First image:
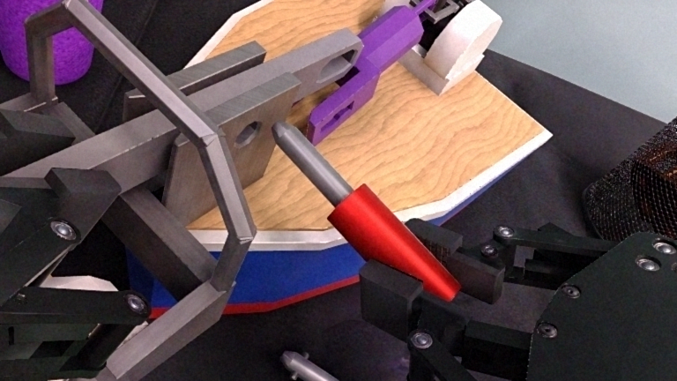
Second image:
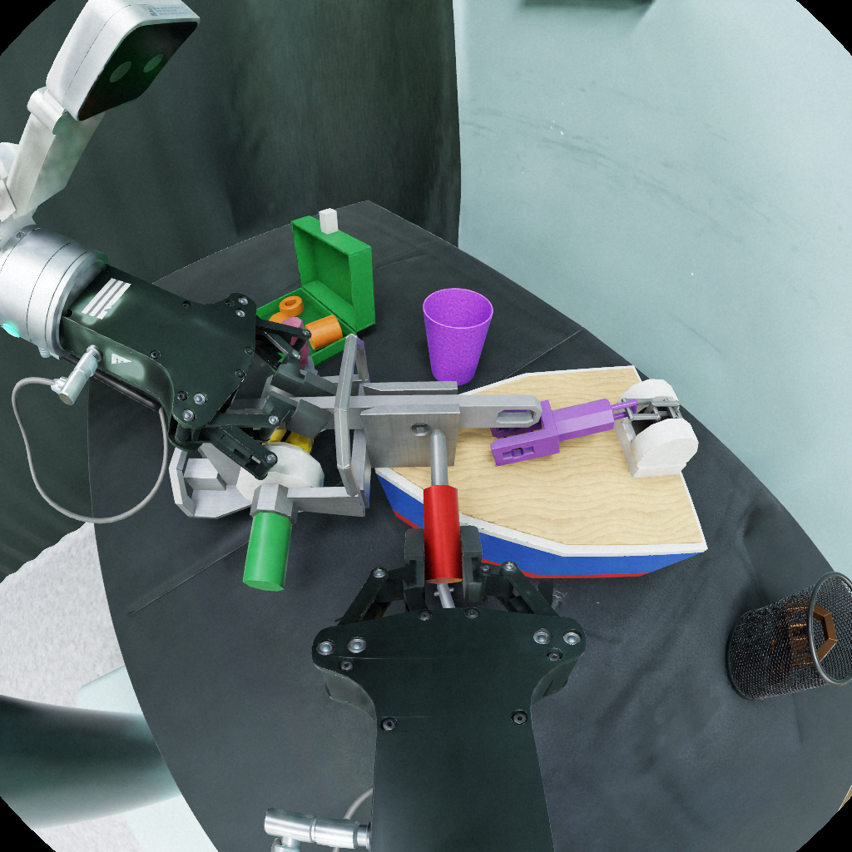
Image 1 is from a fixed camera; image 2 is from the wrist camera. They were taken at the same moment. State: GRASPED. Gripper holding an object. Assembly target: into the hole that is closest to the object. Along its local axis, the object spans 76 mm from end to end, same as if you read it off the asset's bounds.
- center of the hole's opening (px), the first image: (248, 134)
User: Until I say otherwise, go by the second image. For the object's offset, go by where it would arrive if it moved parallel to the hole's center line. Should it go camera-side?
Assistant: No.
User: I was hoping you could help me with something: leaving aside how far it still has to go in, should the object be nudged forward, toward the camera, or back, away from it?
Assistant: back
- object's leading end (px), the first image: (275, 124)
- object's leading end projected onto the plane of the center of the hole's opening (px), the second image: (436, 426)
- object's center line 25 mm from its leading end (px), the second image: (439, 475)
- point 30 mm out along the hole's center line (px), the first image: (315, 199)
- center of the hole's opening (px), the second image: (420, 429)
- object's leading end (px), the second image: (437, 430)
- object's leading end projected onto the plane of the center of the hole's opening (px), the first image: (269, 118)
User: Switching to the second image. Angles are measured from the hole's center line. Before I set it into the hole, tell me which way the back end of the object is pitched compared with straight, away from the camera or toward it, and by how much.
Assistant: Away from the camera by 5.7°
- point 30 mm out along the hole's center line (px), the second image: (421, 479)
